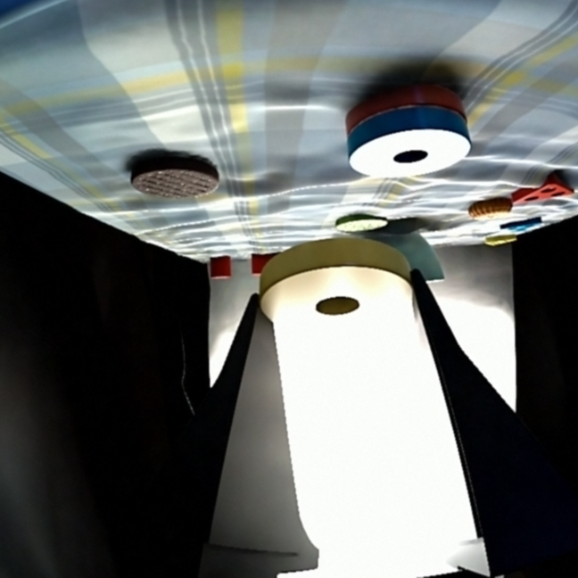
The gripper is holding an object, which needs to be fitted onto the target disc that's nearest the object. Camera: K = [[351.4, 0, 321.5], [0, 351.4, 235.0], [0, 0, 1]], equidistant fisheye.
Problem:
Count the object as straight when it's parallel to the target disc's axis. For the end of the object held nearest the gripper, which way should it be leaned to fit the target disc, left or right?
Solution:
left
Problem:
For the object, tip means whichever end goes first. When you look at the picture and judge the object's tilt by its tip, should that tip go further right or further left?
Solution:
The tip should go further right.
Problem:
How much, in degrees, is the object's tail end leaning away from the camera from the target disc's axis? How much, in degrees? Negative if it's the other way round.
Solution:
-26
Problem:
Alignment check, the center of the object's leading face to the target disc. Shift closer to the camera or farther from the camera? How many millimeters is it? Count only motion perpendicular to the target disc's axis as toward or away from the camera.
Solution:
farther, 14.8 mm
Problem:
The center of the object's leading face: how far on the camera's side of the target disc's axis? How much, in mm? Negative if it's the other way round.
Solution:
14.8
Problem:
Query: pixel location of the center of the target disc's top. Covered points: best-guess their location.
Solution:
x=410, y=156
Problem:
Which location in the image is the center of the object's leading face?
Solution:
x=335, y=280
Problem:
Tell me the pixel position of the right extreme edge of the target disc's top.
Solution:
x=470, y=151
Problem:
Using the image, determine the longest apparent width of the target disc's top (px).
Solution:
124 px
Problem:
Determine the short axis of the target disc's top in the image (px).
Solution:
46 px
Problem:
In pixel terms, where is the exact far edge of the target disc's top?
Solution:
x=407, y=176
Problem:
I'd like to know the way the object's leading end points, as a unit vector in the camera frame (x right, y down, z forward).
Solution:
[-0.05, -0.80, 0.59]
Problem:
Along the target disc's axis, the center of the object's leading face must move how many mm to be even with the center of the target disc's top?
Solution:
41.7 mm
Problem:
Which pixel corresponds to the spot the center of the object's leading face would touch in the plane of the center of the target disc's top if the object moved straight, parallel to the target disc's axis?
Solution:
x=324, y=150
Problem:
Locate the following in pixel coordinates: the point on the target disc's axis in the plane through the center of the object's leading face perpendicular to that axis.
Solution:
x=426, y=273
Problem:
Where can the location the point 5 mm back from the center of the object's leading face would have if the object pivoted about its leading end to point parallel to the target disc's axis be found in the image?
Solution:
x=336, y=297
